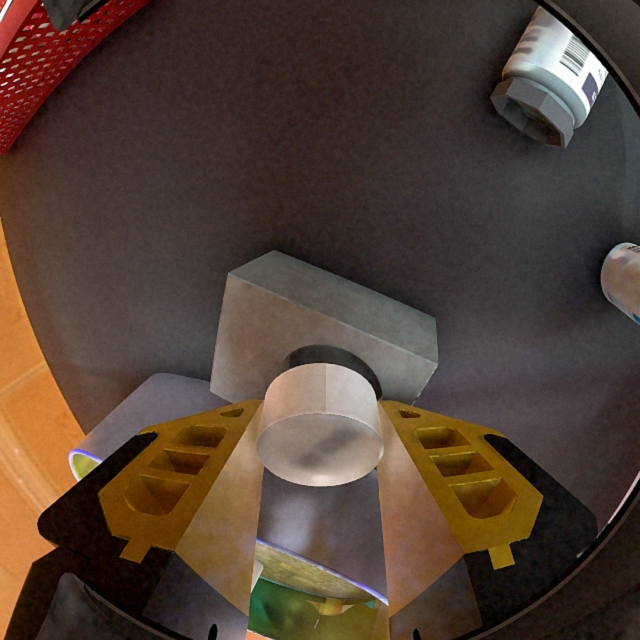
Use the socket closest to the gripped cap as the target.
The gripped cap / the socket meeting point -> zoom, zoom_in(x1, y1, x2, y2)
zoom_in(220, 280, 420, 480)
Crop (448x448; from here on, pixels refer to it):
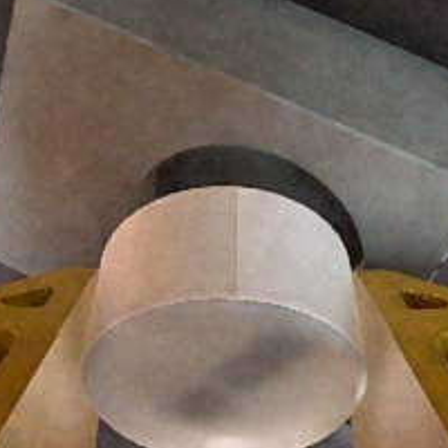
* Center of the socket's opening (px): (240, 254)
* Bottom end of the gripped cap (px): (225, 280)
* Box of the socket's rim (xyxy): [127, 145, 363, 345]
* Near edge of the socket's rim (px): (285, 158)
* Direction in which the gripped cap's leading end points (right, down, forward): [0.01, -0.51, 0.86]
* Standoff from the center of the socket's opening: 7 mm
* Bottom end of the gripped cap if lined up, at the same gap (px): (226, 283)
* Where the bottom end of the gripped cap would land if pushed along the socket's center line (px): (239, 251)
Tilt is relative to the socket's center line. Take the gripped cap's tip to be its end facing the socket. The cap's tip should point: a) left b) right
b
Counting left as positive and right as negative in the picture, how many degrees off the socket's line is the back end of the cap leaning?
-18°
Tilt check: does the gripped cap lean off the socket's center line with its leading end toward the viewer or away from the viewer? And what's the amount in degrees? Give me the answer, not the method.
Toward, 1°
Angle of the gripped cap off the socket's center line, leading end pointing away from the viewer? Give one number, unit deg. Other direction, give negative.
-1
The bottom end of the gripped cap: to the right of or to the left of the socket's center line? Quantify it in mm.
0 mm
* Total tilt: 18°
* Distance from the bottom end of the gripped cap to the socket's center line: 1 mm
